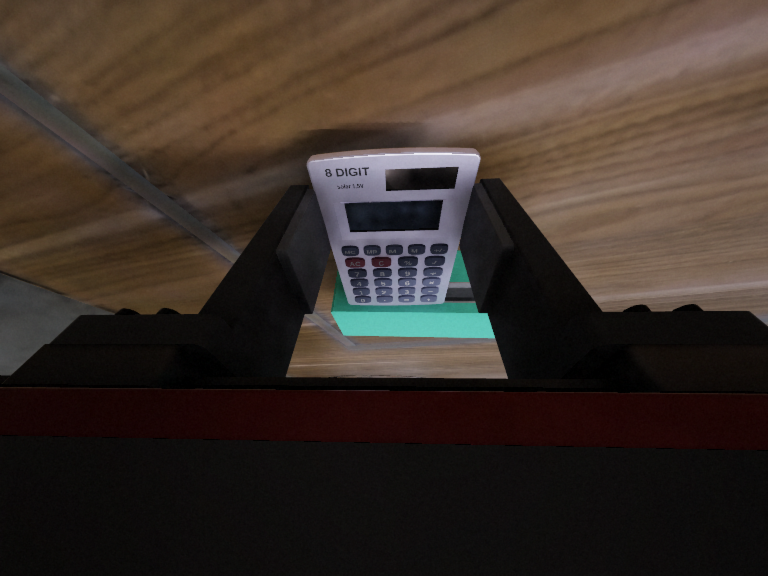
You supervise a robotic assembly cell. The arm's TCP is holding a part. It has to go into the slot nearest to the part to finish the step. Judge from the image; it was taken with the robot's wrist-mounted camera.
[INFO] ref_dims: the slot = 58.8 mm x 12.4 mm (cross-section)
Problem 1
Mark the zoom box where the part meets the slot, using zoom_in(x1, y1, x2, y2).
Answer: zoom_in(240, 50, 580, 390)
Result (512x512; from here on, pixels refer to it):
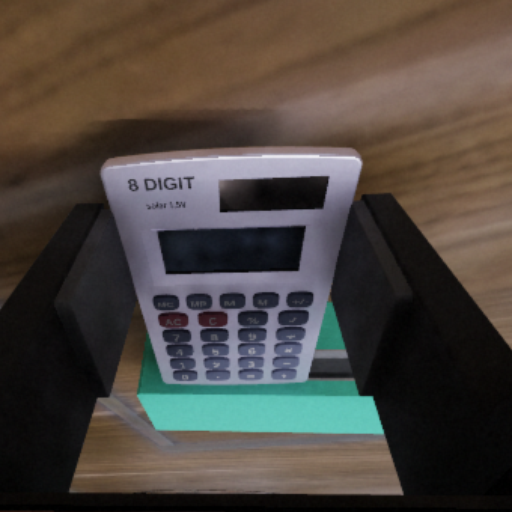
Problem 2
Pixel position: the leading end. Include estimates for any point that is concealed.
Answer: [234, 378]
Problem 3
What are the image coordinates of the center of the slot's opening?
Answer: [300, 364]
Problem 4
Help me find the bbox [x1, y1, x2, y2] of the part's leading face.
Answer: [169, 371, 302, 385]
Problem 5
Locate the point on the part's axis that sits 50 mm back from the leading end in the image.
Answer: [232, 282]
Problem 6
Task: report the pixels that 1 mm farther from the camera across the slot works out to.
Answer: 2.2
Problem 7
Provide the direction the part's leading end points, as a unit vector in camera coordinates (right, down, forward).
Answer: [0.05, 0.59, 0.81]
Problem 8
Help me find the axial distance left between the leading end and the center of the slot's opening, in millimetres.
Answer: 2.0 mm
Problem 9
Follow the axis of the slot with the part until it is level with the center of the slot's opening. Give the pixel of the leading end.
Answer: [234, 380]
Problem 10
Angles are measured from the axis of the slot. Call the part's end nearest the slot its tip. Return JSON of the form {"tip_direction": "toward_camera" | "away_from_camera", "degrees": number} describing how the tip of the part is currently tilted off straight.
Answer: {"tip_direction": "toward_camera", "degrees": 5}
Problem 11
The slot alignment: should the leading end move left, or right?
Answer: Right
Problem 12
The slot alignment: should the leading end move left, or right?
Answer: Right
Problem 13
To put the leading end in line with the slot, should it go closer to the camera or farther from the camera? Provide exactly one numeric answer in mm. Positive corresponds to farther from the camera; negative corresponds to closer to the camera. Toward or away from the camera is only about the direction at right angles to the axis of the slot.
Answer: 10.8
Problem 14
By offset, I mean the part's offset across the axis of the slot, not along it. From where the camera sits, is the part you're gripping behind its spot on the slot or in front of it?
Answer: In front
